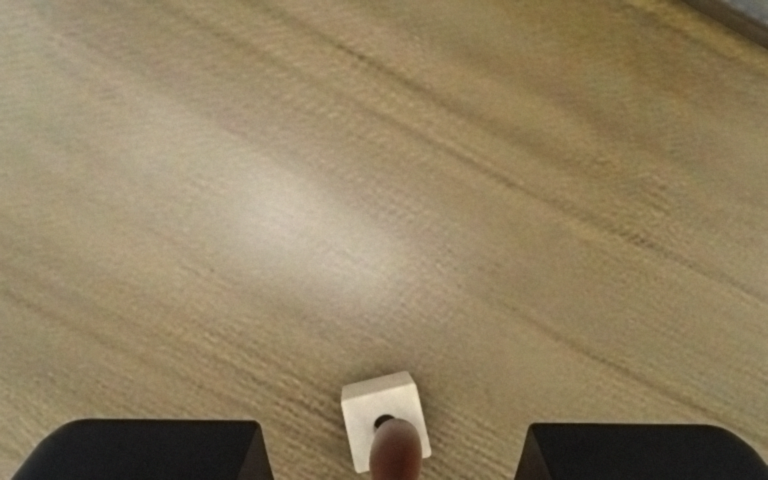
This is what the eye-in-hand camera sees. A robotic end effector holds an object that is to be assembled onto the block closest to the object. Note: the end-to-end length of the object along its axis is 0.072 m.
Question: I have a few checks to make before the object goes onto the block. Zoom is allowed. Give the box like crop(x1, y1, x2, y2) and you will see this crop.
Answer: crop(300, 310, 470, 480)
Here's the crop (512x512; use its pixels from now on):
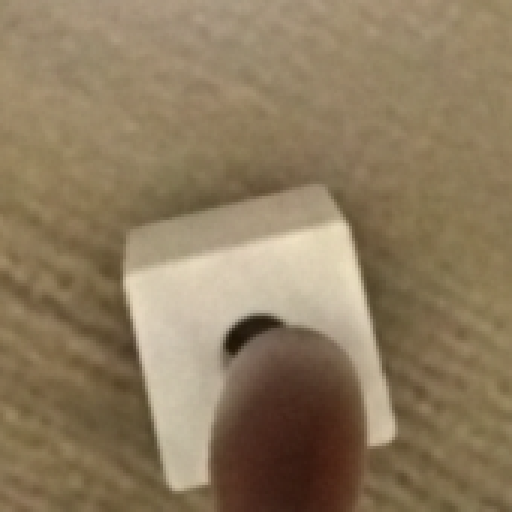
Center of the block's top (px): [260, 357]
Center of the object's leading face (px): [292, 392]
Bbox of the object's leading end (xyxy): [223, 323, 361, 462]
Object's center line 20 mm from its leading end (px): [292, 456]
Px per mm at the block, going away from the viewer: 7.9
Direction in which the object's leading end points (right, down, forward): [0.03, 0.01, 1.00]
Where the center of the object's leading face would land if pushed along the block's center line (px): [290, 385]
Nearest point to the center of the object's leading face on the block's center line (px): [262, 364]

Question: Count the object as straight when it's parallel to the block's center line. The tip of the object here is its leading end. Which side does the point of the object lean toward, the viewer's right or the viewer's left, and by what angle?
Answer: The viewer's right, 6°

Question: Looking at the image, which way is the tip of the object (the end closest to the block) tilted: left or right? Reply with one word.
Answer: right

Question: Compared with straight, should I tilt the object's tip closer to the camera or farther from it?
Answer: Farther from the camera.

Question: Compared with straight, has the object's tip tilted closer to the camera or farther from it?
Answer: Closer to the camera.

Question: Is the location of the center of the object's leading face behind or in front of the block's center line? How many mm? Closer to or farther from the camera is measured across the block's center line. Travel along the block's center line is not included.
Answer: 4.4 mm behind

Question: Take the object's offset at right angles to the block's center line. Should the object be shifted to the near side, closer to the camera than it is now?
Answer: Yes

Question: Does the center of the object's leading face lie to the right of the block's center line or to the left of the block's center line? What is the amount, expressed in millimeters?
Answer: 2.8 mm right
